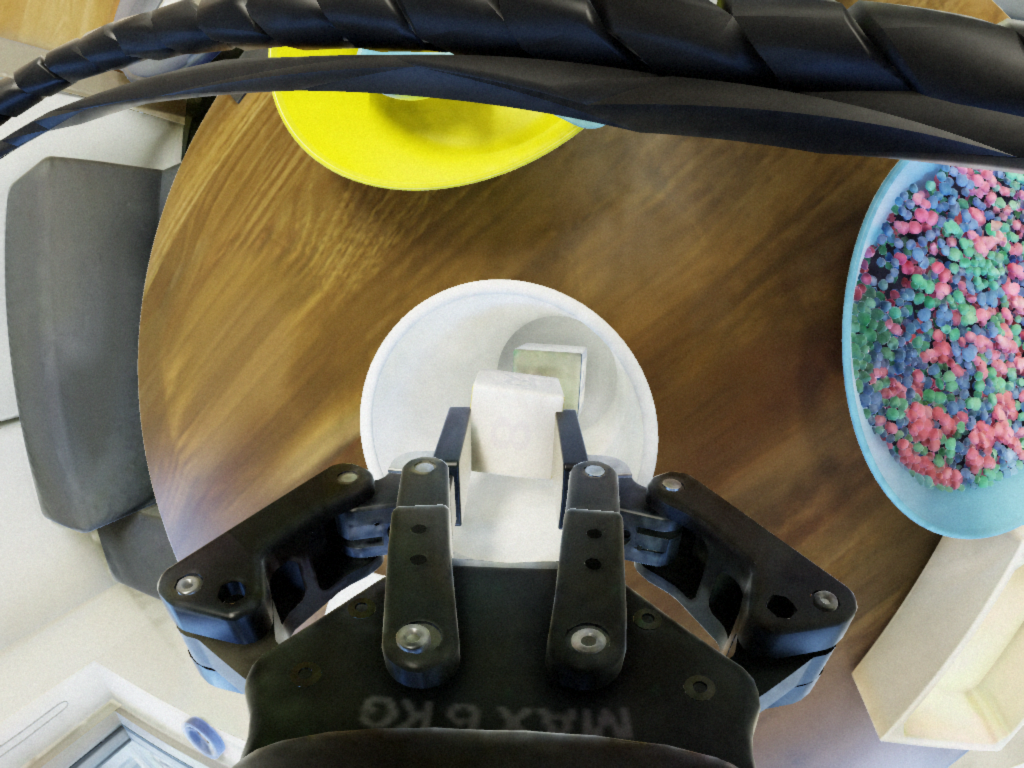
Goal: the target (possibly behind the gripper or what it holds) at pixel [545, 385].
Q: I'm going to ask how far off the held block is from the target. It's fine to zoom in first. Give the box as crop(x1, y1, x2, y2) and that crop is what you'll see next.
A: crop(420, 340, 600, 520)
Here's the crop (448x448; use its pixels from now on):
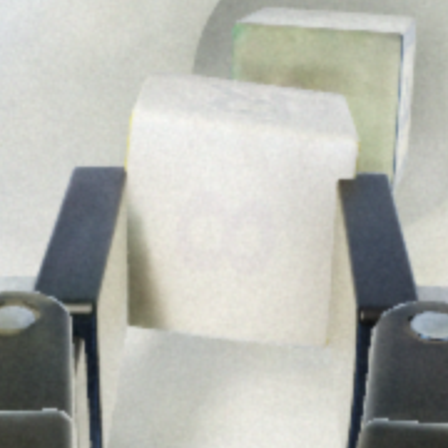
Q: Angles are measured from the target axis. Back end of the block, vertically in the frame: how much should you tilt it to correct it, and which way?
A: 1.9°, up
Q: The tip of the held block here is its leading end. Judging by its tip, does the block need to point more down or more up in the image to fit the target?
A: down
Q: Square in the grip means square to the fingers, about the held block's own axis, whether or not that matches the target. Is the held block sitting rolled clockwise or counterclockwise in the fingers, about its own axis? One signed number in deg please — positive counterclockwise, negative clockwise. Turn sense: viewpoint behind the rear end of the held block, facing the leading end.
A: -6.2
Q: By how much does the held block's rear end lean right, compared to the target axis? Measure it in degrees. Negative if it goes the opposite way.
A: 12.2
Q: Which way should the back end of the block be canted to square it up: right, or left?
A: It should be canted left.
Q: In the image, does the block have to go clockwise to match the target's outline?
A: No.
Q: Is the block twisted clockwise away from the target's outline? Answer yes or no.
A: Yes
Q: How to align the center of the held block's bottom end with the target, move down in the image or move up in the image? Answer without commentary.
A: up
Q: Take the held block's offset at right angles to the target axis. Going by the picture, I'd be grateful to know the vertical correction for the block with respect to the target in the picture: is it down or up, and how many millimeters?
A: Up, 3.7 mm
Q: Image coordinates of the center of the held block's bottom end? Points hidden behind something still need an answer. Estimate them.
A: (234, 176)
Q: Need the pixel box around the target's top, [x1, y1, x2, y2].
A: [223, 21, 403, 205]
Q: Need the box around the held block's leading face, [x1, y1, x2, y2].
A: [126, 67, 346, 279]
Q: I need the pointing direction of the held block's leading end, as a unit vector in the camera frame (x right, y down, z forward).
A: [0.02, -0.22, 0.98]
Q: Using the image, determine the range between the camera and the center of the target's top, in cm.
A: 22.0 cm
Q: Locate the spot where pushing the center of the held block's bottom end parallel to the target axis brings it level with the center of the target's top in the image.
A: (276, 133)
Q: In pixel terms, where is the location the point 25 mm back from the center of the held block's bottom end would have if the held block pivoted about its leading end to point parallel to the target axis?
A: (191, 220)
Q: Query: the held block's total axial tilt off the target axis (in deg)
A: 12.4 deg
